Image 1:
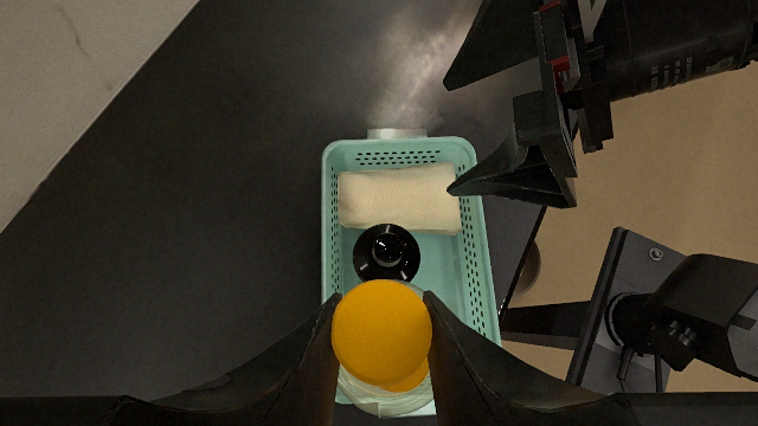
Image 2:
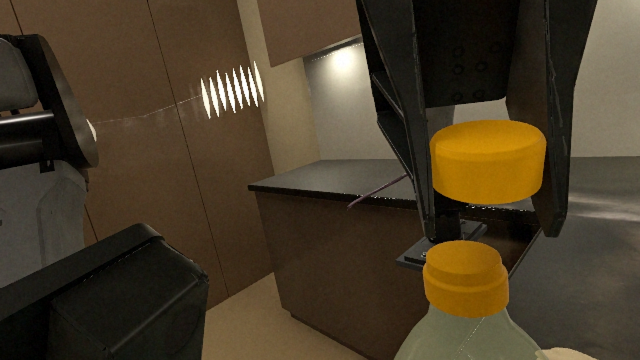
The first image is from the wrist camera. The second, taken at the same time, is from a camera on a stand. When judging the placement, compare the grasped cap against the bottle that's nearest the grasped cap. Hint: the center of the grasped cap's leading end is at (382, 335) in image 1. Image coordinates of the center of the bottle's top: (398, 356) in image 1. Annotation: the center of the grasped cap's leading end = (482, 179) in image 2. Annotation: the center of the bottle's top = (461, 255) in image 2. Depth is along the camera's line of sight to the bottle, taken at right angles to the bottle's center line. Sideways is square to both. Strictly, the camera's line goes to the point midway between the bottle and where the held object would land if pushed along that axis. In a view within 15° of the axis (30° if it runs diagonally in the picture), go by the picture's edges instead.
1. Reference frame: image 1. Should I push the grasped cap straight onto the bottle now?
No. Tilt the grasped cap's rear end 3 degrees right and 11 degrees down in the image, pivoting on its leading end. Shift the grasped cap 8.1 mm right and 10.1 mm down in the image. Then slide it straight on.
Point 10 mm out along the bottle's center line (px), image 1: (400, 359)
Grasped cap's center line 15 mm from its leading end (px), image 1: (381, 327)
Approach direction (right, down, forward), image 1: [-0.02, 0.29, 0.96]
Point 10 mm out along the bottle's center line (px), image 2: (459, 231)
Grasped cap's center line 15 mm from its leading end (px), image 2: (483, 137)
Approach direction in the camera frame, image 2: [0.18, 0.96, 0.22]
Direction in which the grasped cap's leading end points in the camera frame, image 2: [0.19, 0.89, 0.41]
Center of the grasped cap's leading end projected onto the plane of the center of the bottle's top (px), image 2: (488, 268)
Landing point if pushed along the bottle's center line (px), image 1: (380, 332)
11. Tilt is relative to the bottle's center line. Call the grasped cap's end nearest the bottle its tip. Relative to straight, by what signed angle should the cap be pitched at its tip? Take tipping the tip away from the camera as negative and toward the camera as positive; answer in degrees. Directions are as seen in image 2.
+11°
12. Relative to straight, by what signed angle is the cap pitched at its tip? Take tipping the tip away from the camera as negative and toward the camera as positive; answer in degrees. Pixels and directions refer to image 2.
-11°
